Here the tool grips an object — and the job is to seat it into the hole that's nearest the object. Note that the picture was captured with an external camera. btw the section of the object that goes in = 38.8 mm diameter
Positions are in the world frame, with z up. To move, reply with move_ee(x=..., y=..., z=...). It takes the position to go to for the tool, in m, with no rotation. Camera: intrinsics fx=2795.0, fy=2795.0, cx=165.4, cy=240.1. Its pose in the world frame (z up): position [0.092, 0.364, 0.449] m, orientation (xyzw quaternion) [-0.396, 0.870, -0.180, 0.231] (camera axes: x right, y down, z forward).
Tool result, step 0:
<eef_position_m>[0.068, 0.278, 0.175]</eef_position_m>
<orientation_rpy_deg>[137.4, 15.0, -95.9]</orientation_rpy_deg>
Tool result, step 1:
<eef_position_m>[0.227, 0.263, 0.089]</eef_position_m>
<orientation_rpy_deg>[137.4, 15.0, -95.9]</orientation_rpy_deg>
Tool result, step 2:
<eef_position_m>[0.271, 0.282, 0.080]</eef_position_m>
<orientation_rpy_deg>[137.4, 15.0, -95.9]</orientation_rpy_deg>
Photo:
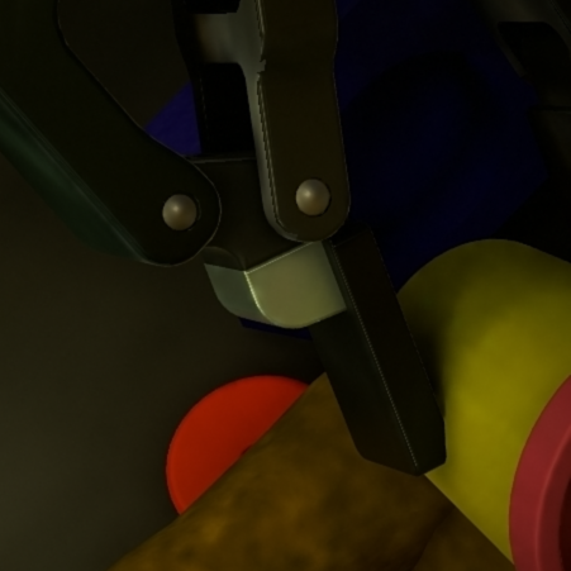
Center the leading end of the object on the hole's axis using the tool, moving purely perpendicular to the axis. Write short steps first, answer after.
Now at [0.271, 0.282, 0.080]
Move by [-0.003, -0.023, -0.012]
x: 0.271 - 0.003 = 0.268
y: 0.282 - 0.023 = 0.259
z: 0.080 - 0.012 = 0.068
Final answer: move_ee(x=0.268, y=0.259, z=0.068)
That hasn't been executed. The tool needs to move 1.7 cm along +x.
move_ee(x=0.288, y=0.282, z=0.080)
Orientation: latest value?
[137.4, 15.0, -95.9]
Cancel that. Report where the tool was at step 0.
[0.068, 0.278, 0.175]
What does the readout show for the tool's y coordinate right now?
0.282
